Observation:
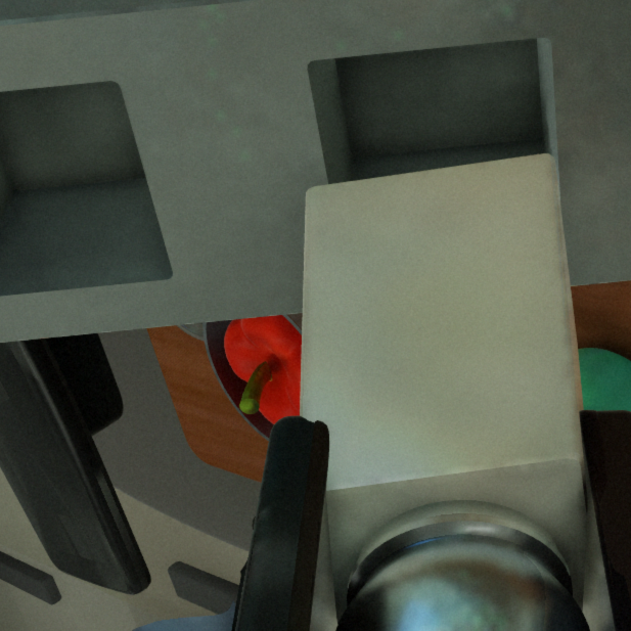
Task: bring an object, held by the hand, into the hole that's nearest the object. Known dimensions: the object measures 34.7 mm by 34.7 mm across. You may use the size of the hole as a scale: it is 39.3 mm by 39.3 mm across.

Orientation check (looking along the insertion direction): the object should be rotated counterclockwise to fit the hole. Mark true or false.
False
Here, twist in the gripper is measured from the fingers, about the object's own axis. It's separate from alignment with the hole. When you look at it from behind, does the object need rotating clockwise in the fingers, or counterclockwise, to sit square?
clockwise
